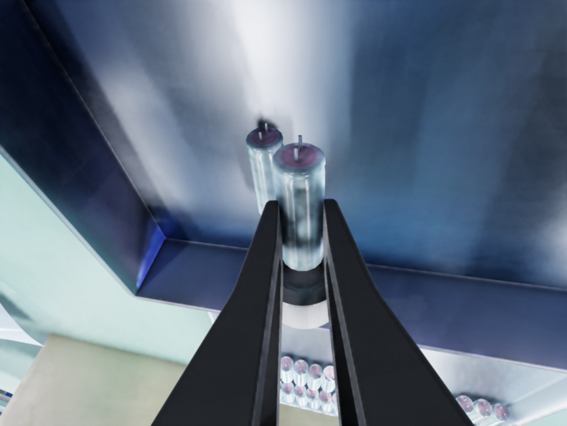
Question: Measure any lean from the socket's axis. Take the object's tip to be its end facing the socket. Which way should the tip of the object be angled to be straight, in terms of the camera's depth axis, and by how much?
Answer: Away from the camera, 5°
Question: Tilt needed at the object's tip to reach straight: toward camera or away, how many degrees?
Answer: Away, 5°
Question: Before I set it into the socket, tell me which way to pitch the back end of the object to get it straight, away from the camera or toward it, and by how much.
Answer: Toward the camera by 5°
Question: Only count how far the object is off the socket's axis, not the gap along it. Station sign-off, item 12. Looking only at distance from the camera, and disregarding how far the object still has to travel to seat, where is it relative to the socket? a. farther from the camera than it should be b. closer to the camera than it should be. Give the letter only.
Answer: a
